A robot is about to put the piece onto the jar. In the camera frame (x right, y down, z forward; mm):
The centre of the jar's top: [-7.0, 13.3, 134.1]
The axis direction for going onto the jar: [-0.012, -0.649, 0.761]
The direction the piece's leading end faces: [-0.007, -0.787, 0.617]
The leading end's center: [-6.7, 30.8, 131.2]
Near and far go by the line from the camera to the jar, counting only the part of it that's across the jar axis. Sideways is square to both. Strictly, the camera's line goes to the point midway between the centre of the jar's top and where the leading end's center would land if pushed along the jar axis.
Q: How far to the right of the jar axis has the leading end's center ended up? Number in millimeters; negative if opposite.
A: 0.8
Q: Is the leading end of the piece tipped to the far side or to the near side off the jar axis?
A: near side
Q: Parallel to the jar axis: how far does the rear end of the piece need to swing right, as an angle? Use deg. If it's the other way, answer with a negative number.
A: 0
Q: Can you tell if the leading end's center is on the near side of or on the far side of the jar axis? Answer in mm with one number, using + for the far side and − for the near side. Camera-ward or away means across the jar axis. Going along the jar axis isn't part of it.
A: 11.4
